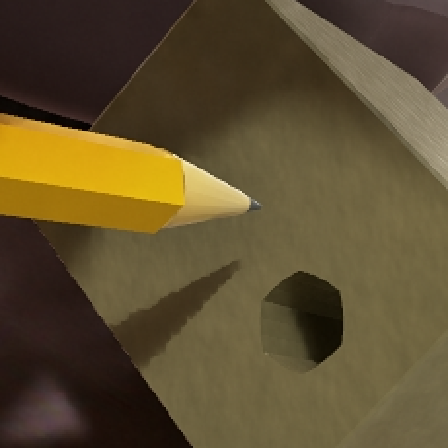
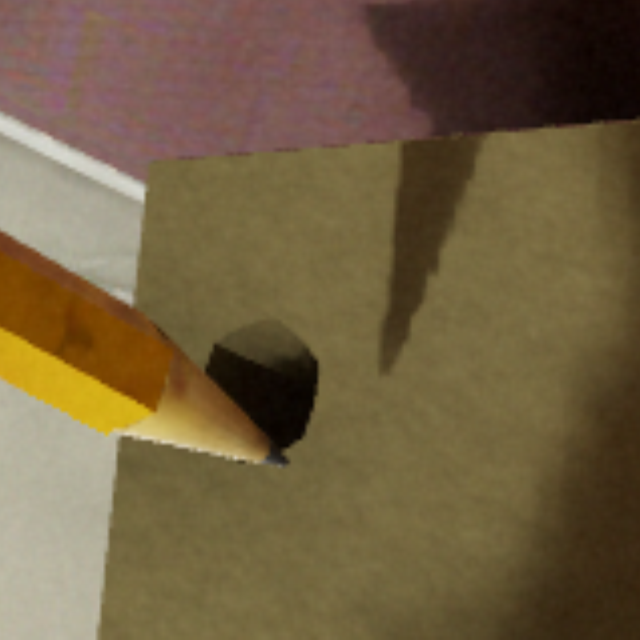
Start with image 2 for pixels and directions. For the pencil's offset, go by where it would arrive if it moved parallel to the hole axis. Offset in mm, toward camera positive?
9.9 mm

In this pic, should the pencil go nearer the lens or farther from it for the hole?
Farther

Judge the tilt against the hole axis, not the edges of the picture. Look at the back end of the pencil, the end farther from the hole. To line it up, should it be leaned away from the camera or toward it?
Toward it

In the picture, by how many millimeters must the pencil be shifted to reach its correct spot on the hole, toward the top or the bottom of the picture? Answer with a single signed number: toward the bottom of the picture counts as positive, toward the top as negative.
-3.8 mm

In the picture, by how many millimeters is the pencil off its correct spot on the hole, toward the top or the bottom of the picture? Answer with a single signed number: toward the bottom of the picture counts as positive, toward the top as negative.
+3.8 mm

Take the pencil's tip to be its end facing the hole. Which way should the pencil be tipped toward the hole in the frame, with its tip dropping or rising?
rising
